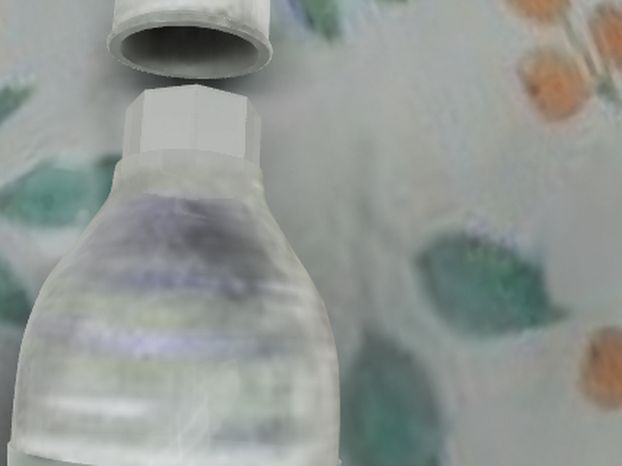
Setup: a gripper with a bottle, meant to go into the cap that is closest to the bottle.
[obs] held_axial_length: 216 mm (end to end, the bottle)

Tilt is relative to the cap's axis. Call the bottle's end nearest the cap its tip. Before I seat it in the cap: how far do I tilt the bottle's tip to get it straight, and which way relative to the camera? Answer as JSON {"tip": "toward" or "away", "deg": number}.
{"tip": "toward", "deg": 6}
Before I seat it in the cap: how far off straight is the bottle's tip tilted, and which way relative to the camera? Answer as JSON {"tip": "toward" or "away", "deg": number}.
{"tip": "away", "deg": 6}
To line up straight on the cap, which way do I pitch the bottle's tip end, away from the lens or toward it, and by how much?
Toward the lens, 6°
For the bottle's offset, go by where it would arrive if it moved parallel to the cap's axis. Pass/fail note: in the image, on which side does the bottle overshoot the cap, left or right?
Right
